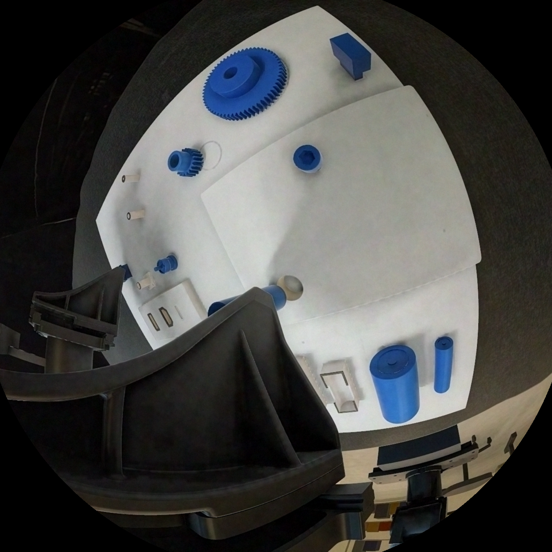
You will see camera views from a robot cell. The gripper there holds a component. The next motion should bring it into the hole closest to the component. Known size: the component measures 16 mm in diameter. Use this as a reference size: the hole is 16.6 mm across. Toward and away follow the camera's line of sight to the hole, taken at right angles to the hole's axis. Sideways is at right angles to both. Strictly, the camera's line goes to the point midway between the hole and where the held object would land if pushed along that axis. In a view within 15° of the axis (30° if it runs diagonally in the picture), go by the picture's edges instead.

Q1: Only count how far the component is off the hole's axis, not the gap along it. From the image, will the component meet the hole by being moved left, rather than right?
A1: No
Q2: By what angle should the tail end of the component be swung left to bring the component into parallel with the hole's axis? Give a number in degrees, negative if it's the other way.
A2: -13
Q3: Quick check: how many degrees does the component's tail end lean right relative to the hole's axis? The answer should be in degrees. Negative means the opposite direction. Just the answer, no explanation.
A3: -13
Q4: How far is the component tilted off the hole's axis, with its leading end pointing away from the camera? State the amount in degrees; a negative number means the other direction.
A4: 6
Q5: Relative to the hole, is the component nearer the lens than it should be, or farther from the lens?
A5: Farther
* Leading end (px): (275, 297)
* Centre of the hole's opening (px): (289, 288)
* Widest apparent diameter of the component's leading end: 26 px
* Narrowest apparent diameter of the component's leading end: 22 px
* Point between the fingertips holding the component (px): (249, 299)
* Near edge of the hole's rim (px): (297, 278)
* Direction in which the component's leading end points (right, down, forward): [0.47, -0.11, 0.88]
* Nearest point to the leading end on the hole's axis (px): (287, 290)
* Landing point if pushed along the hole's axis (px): (277, 295)
